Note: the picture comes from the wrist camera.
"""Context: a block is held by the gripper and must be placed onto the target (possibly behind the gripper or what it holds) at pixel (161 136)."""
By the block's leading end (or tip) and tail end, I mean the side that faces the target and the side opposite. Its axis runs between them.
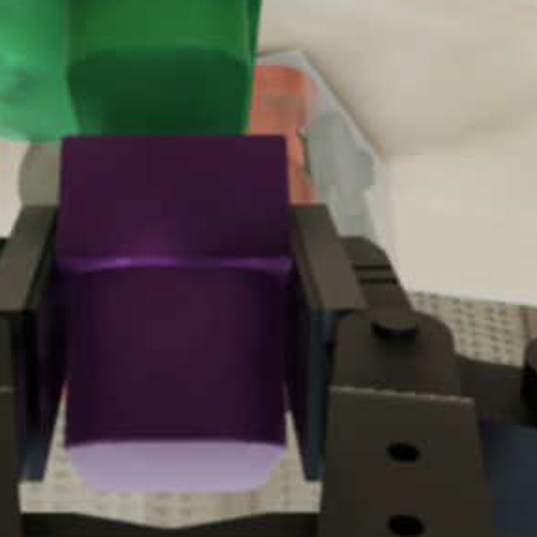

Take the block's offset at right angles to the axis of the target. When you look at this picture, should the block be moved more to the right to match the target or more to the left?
left
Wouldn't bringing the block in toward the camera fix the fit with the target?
Yes
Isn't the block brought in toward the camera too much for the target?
No
